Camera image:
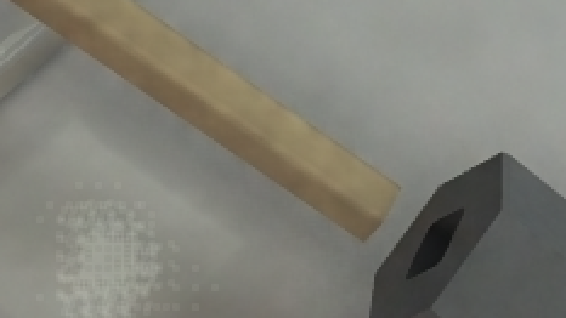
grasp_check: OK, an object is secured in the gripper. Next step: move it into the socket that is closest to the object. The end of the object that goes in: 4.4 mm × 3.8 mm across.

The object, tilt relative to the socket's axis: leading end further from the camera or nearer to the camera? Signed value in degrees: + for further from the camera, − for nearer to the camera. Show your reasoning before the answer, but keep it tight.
If it were straight, the object would be seen about 73° from end-on
It's seen about 82° from end-on
Its rear end leans 82 - 73 = 9° further from the camera, so its leading end points nearer to the camera
=> -9

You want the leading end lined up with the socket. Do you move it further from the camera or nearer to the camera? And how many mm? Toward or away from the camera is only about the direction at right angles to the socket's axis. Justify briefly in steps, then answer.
Leading end at [382, 214], socket at [435, 243]
Gap along the axis ≈ 1.8 mm
Pushed straight in, it lands at [399, 227]
Its miss has a component of 37.8 px further from the camera
Scale that way ≈ 4.16 px/mm
Offset = 37.8 / 4.16 = 9.1 mm
=> Nearer, 9.1 mm

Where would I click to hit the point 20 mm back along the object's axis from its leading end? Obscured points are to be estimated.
[168, 67]

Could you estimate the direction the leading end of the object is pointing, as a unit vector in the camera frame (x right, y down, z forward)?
[0.81, 0.57, 0.13]

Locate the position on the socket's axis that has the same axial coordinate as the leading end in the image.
[416, 229]

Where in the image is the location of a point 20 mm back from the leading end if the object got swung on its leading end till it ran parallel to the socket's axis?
[178, 58]
